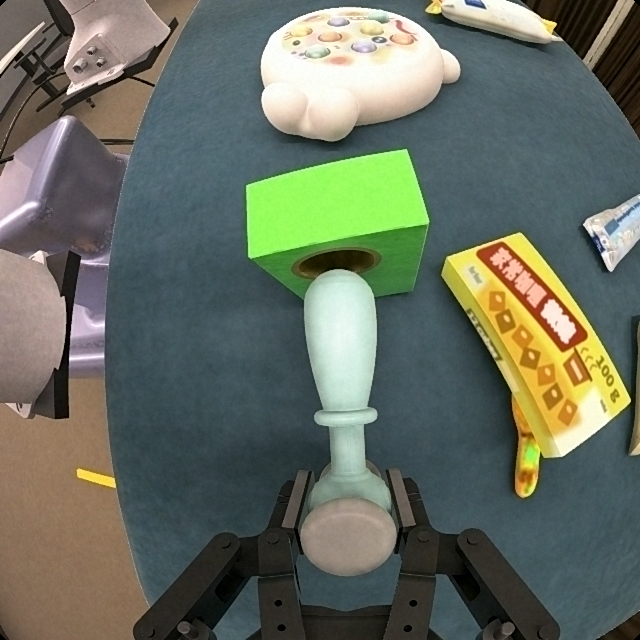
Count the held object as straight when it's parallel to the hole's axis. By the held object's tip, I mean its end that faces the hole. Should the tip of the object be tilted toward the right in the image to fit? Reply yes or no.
no
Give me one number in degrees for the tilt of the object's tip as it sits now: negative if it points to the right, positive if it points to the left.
-4.0°
